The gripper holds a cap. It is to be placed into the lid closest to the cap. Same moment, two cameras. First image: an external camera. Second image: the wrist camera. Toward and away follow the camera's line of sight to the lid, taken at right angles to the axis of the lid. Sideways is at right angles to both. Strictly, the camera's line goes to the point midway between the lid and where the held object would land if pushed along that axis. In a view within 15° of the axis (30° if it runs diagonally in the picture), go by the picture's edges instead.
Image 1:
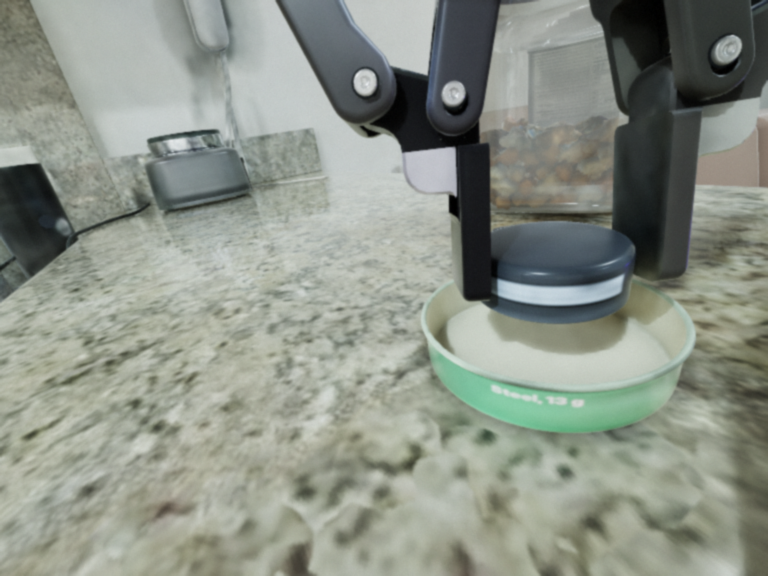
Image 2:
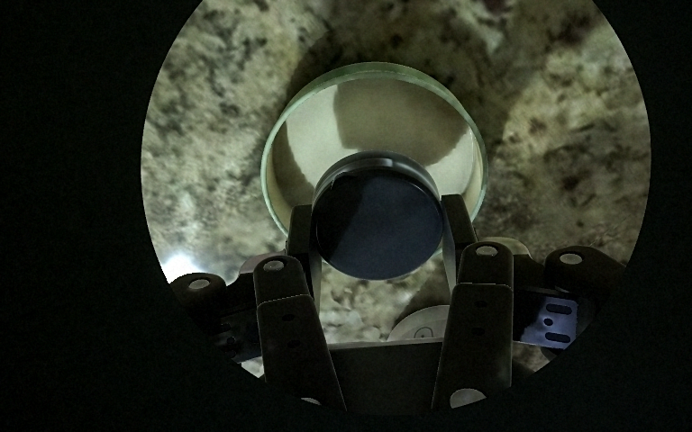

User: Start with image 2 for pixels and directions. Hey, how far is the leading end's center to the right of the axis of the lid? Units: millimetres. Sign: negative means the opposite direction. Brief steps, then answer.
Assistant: Leading end at (375, 205), lid at (373, 182)
Gap along the axis ≈ 8.4 mm
Pushed straight in, it lands at (375, 192)
Its miss has a component of 0.8 px right
Scale that way ≈ 3.06 px/mm
Offset = 0.8 / 3.06 = 0.3 mm
=> +0.3
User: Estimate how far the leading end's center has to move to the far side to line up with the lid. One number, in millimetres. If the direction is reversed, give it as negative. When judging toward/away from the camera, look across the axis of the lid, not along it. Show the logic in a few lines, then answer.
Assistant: Image 2: leading end at (375, 205), lid at (373, 182)
Image 1: leading end at (545, 287), lid at (539, 306)
Let g be the gap along the axis, d the offset away from image 2's camera, and s the offset to the right in image 2
s ≈ 0.3 mm
In image 2 it looks 7.4 mm out along the axis: 0.49 g + 0.87 d = 7.4
In image 1 it looks 5.7 mm out along the axis: 0.88 g - 0.46 d + 0.14 s = 5.7
Solving: g = 8.4 mm, d = 3.8 mm
=> -3.8
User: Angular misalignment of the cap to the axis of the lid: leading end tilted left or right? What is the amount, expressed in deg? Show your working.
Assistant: Leading end at (375, 205)
10 mm back along its center line: (376, 223)
If it were straight, that would be at (376, 222)
The difference has a component of 0.2 px right
At about 3.3 px/mm, that's 0.2 / 3.3 = 0.1 mm
Its rear end leans asin(0.1 / 10) = 1° that way, so its leading end points left
=> Left, 1°
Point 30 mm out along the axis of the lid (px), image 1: (542, 211)
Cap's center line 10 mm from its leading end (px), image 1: (547, 255)
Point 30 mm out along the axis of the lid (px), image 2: (376, 233)
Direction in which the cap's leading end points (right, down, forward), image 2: [0.01, -0.55, 0.83]
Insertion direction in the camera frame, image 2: [0.02, -0.53, 0.85]
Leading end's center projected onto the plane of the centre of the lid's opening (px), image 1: (544, 312)
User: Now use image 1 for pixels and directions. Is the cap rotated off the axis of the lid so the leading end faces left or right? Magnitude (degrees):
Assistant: Left, 1°
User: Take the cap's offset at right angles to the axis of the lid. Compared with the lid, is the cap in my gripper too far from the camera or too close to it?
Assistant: It's too close to the camera.
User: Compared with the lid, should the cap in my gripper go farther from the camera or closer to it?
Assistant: It should go farther from the camera.
